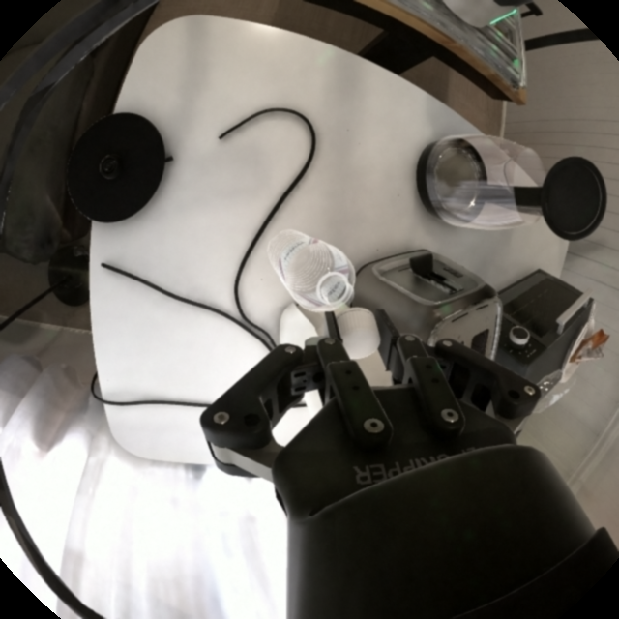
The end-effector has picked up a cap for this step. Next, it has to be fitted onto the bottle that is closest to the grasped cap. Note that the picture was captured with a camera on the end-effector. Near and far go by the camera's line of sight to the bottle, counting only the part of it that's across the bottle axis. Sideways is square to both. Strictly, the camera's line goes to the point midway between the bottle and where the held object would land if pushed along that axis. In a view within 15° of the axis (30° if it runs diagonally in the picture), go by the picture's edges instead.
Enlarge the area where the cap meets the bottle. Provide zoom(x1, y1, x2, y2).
zoom(280, 240, 390, 350)
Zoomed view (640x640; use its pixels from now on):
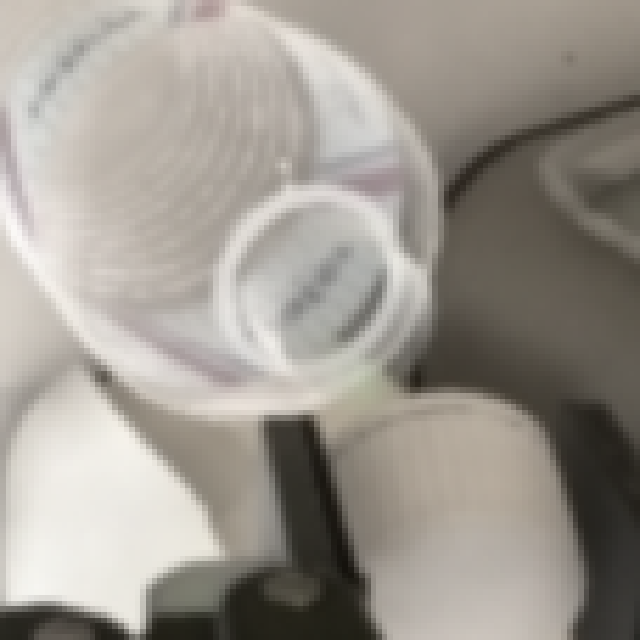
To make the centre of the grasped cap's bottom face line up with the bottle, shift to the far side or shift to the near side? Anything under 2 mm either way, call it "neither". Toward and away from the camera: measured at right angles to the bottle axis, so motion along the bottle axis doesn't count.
far side
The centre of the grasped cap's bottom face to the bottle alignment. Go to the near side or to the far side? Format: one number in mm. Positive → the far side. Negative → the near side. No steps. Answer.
3.6
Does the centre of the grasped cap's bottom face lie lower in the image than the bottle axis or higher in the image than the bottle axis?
lower
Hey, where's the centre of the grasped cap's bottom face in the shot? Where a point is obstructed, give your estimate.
[431, 487]
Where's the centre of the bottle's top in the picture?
[357, 323]
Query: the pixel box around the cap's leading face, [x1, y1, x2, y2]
[306, 391, 554, 573]
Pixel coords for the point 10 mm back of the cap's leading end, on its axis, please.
[445, 554]
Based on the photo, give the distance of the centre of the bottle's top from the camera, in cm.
21.0 cm
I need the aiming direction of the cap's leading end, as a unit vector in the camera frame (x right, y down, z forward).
[-0.04, -0.66, 0.75]
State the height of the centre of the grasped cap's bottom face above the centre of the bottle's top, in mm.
41.6
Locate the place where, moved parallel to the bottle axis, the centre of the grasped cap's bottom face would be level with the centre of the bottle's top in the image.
[297, 353]
